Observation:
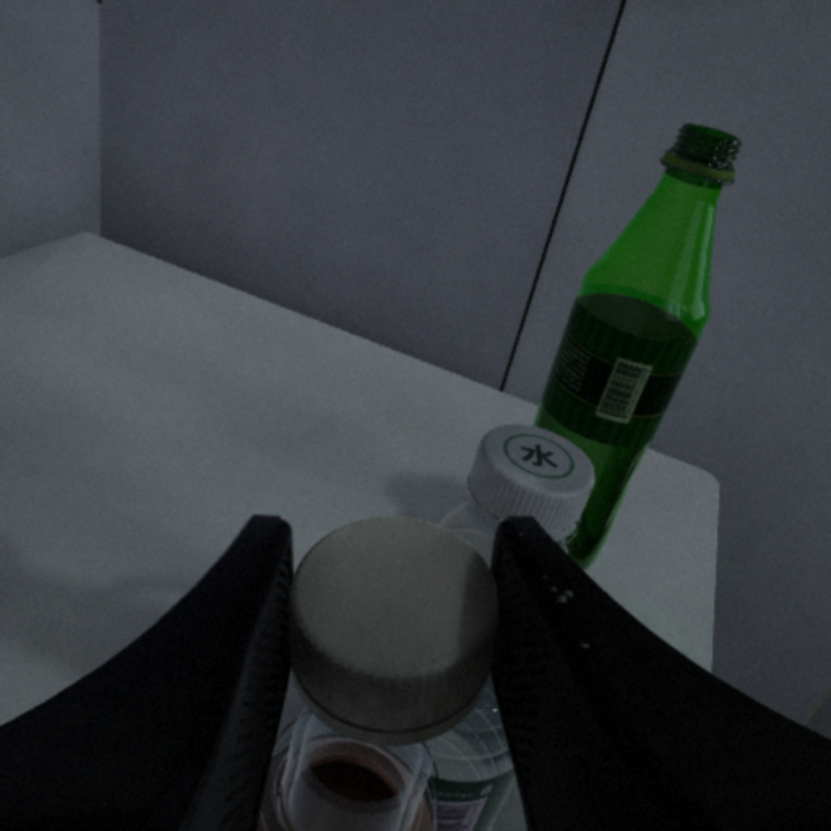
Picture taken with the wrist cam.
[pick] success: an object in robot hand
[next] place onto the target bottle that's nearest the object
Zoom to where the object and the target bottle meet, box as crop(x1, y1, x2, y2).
crop(180, 421, 590, 831)
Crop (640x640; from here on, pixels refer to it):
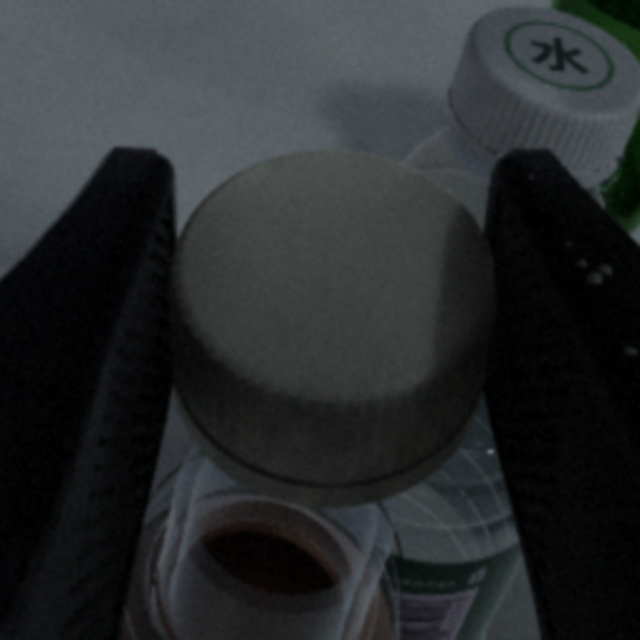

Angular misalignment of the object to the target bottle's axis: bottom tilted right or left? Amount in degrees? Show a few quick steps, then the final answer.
Bottom at [329, 361]
10 mm back along its center line: [332, 298]
If it were straight, that would be at [349, 294]
The difference has a component of 14.6 px left
At about 10.25 px/mm, that's 14.6 / 10.25 = 1.4 mm
Its upper end leans asin(1.4 / 10) = 8° that way, so its bottom points right
So: Right, 8°

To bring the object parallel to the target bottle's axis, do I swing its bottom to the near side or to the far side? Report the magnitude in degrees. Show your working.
If it were straight, the object would be seen about 41° from end-on
It's seen about 36° from end-on
Its upper end leans 41 - 36 = 5° to the near side, so its bottom points to the far side
So: Near side, 5°

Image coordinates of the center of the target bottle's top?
[286, 504]

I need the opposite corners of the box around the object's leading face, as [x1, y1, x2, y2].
[173, 243, 482, 507]

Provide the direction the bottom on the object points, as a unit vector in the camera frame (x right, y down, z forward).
[-0.05, 0.80, 0.60]

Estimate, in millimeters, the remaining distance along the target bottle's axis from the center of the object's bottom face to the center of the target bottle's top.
23.9 mm

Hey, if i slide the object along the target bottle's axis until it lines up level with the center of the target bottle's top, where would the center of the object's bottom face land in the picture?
[287, 502]
